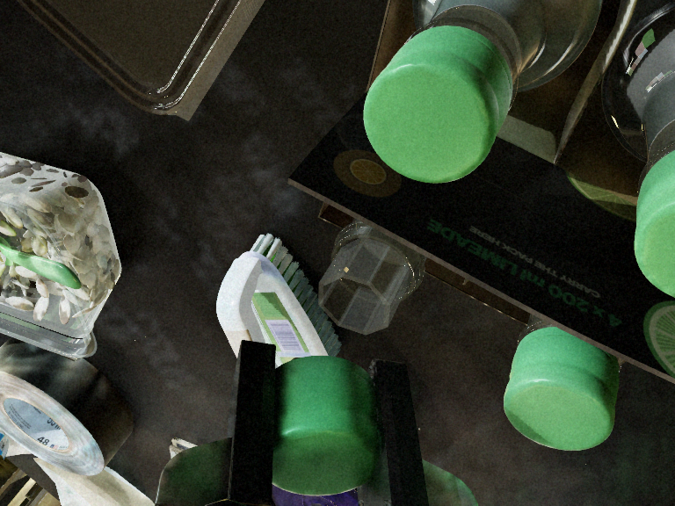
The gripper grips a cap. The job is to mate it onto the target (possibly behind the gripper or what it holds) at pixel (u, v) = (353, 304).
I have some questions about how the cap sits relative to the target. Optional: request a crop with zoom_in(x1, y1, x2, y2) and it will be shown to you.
zoom_in(180, 176, 510, 506)
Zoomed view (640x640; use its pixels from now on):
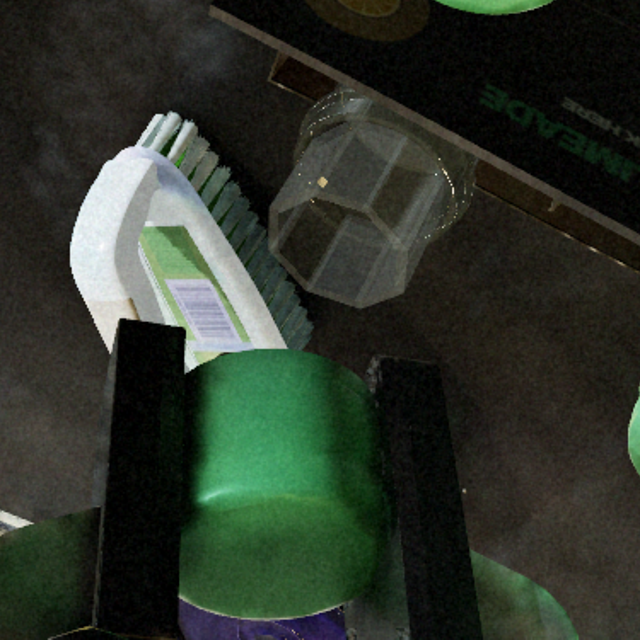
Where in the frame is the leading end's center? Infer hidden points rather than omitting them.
(268, 418)
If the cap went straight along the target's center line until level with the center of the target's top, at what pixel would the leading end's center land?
(348, 270)
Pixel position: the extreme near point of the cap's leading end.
(300, 348)
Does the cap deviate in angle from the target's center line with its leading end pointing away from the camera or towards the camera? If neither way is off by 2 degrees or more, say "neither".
away
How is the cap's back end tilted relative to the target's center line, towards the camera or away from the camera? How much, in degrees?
towards, 8 degrees
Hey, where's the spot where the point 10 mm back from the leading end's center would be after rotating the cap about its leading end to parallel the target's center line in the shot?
(231, 486)
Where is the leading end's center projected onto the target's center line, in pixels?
(254, 397)
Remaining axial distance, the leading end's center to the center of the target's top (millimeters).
25.7 mm
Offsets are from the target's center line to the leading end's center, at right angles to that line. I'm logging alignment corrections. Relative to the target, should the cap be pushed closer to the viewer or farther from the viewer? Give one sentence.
It should be pushed closer to the viewer.
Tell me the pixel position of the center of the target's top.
(336, 250)
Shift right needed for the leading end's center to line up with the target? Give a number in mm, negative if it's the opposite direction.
-2.6
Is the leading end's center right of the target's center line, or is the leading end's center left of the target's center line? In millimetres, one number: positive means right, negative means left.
2.6
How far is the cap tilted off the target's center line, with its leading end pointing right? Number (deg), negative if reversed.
-23
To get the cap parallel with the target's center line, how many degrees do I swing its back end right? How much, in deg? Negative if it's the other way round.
-23
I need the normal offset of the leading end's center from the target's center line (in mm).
3.5 mm
